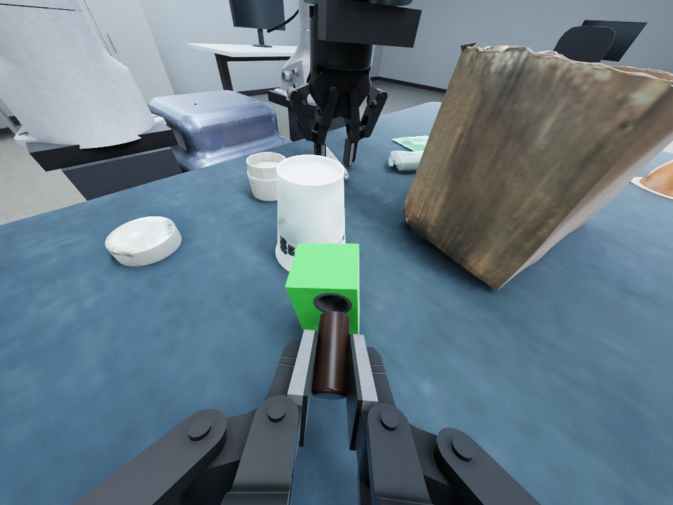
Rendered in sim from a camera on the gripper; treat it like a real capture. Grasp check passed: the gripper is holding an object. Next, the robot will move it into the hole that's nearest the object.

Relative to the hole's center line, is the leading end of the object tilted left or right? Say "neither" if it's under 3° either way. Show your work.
Leading end at [334, 318]
30 mm back along its center line: [329, 384]
If it were straight, that would be at [327, 384]
The difference has a component of 2.7 px right
At about 2.39 px/mm, that's 2.7 / 2.39 = 1.1 mm
Its rear end leans asin(1.1 / 30) = 2° that way, so its leading end points left
=> neither

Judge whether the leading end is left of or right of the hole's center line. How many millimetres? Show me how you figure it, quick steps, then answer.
Leading end at [334, 318], hole at [332, 304]
Gap along the axis ≈ 6.9 mm
Pushed straight in, it lands at [335, 306]
Its miss has a component of 3.4 px right
Scale that way ≈ 1.88 px/mm
Offset = 3.4 / 1.88 = 1.8 mm
=> right, 1.8 mm

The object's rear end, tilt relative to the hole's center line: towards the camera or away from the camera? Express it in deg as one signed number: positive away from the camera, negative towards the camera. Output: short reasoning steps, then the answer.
Leading end at [334, 318]
30 mm back along its center line: [329, 384]
If it were straight, that would be at [327, 384]
The difference has a component of 0.5 px away from the camera
At about 0.67 px/mm, that's 0.5 / 0.67 = 0.7 mm
Its rear end leans asin(0.7 / 30) = 1° that way, so its leading end points towards the camera
=> 1
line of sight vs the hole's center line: 58°
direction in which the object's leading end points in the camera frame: [0.06, -0.72, 0.69]
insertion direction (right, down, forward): [0.09, -0.70, 0.70]
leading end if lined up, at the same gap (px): [331, 316]
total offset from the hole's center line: 2.6 mm
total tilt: 3°
